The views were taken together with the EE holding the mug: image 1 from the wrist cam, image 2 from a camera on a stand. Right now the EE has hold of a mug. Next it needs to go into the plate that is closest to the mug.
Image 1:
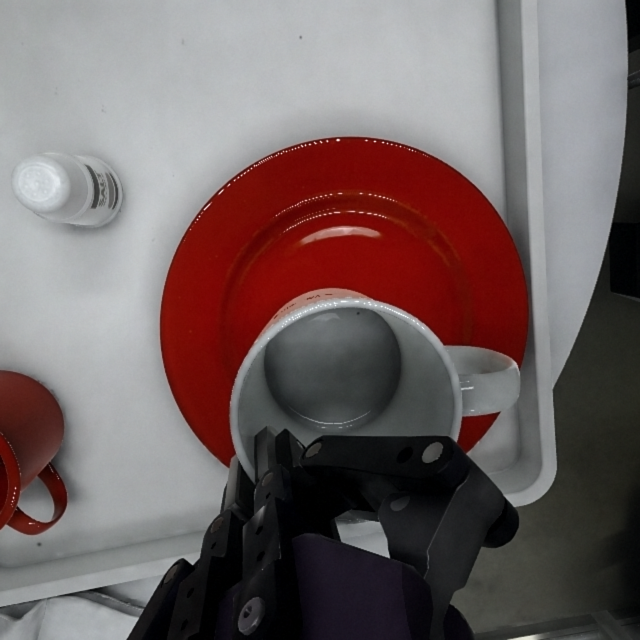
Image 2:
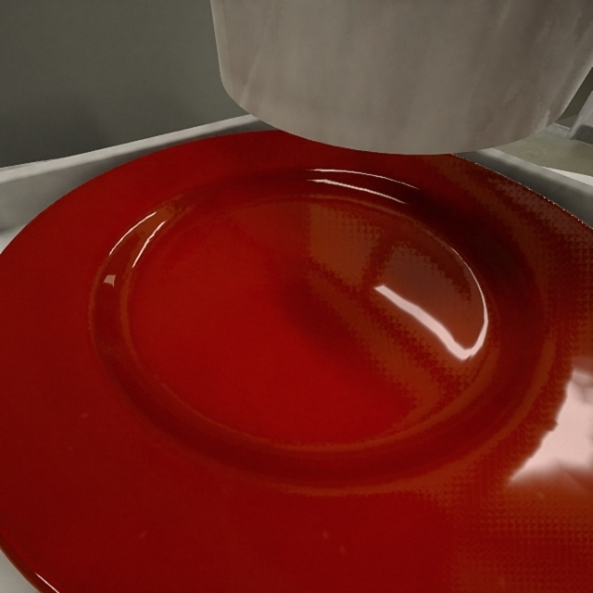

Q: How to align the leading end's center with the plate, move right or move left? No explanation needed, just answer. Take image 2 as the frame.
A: Left
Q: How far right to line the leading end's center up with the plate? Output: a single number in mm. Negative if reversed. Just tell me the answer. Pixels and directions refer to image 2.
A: -21.1
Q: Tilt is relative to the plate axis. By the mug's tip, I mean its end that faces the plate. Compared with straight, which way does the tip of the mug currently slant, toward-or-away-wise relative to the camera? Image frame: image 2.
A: Away from the camera
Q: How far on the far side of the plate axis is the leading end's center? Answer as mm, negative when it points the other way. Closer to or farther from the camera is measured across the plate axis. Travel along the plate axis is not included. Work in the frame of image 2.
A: -22.9
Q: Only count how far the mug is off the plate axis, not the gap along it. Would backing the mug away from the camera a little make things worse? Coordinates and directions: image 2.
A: No
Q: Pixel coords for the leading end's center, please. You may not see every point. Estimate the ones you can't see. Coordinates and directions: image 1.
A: (332, 362)
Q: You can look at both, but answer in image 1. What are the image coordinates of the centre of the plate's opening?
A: (363, 327)
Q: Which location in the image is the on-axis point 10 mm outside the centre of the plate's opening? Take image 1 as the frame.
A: (366, 331)
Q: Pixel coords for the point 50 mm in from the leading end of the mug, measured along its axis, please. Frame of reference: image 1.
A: (337, 384)
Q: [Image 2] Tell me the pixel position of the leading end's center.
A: (387, 63)
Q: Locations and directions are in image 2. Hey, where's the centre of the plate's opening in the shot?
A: (300, 235)
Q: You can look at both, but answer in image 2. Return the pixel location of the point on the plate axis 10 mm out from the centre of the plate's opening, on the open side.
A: (301, 215)
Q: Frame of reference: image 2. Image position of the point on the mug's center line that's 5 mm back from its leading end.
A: (392, 39)
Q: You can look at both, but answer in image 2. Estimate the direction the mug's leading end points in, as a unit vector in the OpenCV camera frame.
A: [0.01, 0.60, 0.80]
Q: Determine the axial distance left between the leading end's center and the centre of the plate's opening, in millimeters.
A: 69.9 mm
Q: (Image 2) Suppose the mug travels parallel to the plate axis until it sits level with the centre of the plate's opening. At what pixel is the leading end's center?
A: (347, 274)
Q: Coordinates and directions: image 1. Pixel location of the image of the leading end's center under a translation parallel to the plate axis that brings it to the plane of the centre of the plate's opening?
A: (318, 333)
